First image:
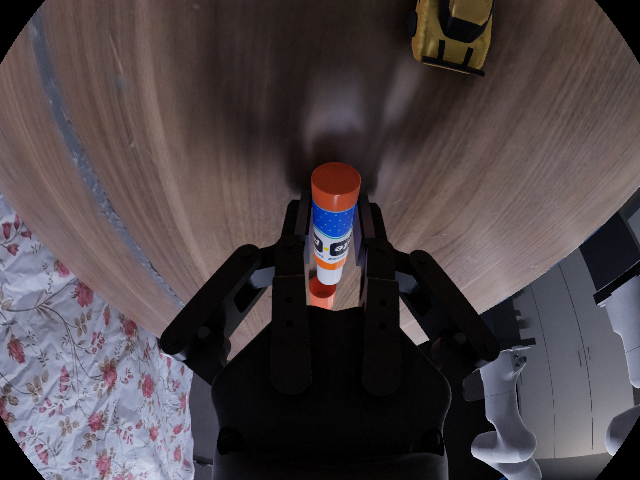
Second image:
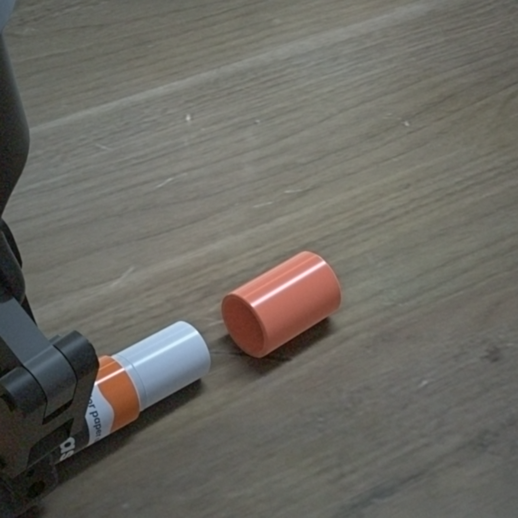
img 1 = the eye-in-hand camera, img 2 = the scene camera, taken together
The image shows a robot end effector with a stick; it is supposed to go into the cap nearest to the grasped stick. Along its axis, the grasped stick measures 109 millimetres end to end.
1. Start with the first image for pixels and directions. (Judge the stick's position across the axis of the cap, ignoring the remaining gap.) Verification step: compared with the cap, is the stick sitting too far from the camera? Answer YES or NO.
YES
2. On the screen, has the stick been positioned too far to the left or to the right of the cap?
It has been positioned too far to the right.
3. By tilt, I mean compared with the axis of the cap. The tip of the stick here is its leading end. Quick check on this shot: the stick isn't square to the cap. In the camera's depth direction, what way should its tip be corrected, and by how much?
Toward the camera, 3°
